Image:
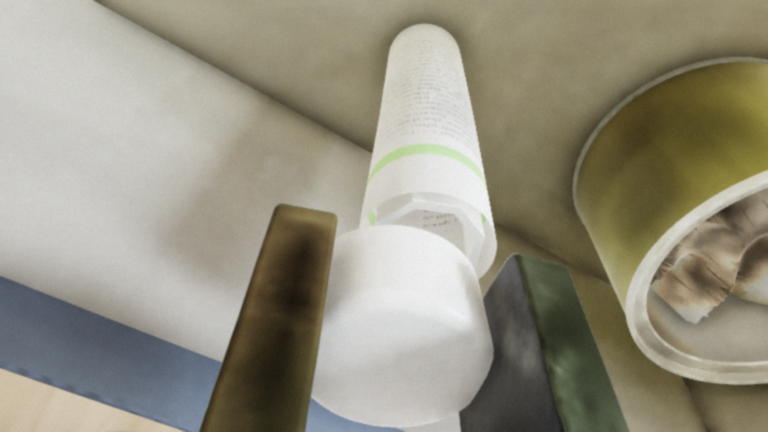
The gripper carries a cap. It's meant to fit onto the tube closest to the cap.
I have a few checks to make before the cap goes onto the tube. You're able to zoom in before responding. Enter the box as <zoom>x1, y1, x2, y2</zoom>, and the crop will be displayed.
<zoom>230, 120, 540, 430</zoom>
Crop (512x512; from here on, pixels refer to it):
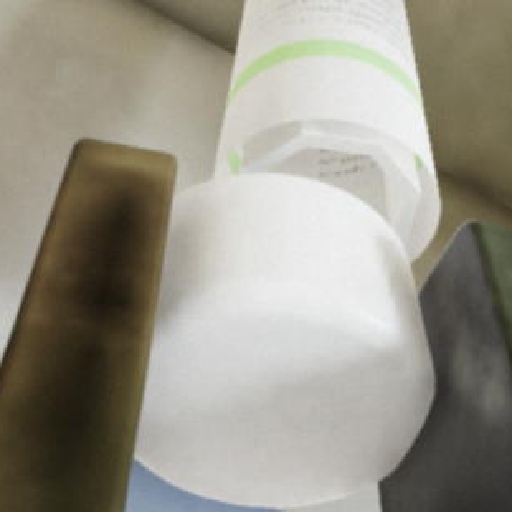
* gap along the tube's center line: 0.0143 m
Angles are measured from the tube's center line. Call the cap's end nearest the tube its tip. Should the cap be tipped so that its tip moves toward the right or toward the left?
Its tip should move toward the right.
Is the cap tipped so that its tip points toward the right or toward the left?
Its tip points toward the left.
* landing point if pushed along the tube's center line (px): (274, 182)
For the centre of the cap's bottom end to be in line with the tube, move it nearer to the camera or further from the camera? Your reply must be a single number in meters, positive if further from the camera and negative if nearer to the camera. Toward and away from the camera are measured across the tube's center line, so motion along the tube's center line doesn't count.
0.0036
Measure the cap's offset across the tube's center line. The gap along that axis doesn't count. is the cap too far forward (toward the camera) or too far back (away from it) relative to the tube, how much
too far forward, 3.6 mm
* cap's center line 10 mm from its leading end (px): (269, 376)
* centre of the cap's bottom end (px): (268, 286)
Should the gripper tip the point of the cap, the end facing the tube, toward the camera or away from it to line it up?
Toward the camera
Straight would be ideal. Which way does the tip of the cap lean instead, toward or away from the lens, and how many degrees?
Away from the lens, 4°
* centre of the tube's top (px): (324, 211)
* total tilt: 5°
